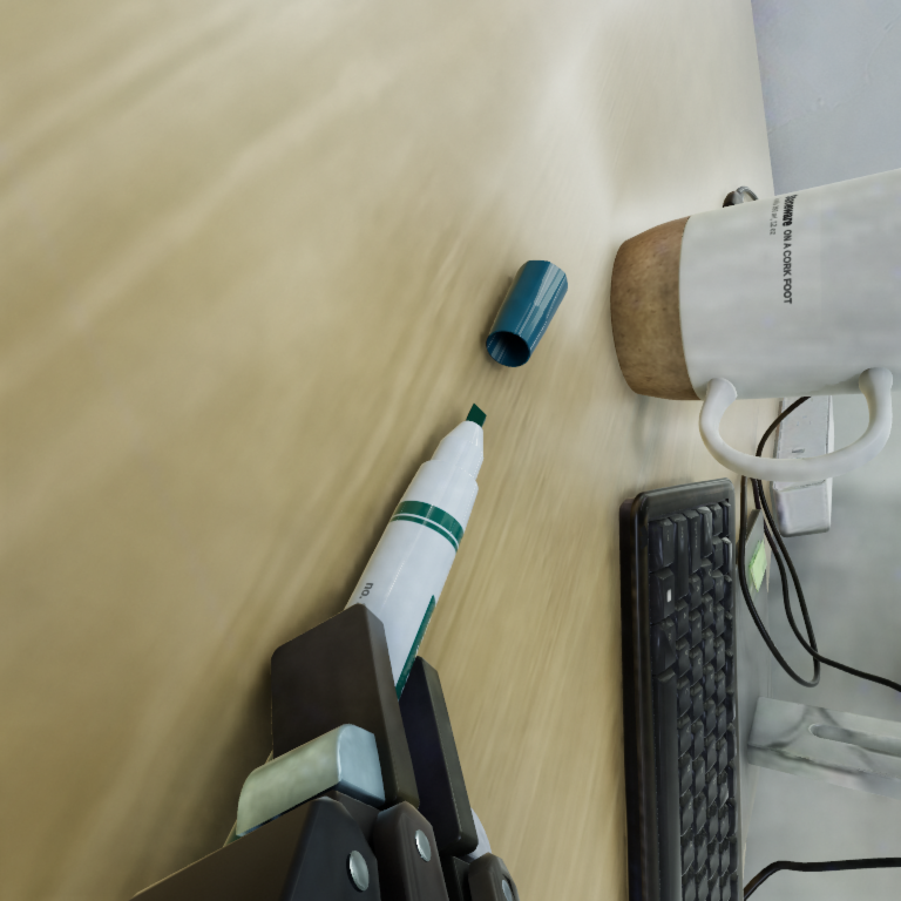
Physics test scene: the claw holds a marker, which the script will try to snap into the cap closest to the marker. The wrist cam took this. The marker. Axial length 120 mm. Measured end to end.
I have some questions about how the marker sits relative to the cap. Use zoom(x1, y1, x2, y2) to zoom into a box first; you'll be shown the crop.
zoom(360, 280, 580, 500)
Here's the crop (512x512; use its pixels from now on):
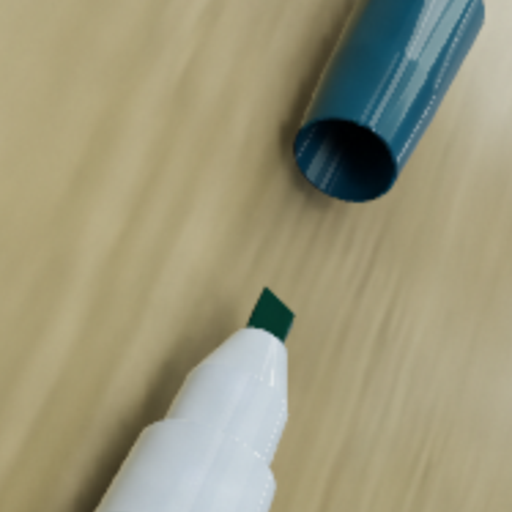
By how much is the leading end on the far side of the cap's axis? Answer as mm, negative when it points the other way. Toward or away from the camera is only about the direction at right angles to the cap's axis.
-1
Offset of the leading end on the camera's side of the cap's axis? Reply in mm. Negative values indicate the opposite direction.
1
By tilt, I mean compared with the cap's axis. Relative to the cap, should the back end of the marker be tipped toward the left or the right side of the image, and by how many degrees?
Toward the left side, 1.9 degrees
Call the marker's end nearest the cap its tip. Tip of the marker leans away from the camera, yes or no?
No
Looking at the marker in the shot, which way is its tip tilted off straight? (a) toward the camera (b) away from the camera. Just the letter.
a
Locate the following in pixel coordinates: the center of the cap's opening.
(344, 160)
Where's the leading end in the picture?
(274, 295)
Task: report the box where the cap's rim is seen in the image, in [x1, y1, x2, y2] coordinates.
[296, 119, 394, 200]
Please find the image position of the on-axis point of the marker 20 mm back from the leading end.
(213, 429)
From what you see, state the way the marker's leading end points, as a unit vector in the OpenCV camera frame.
[0.35, -0.76, 0.55]
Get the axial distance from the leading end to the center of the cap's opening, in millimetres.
26 mm
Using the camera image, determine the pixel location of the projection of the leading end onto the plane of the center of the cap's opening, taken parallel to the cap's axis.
(344, 156)
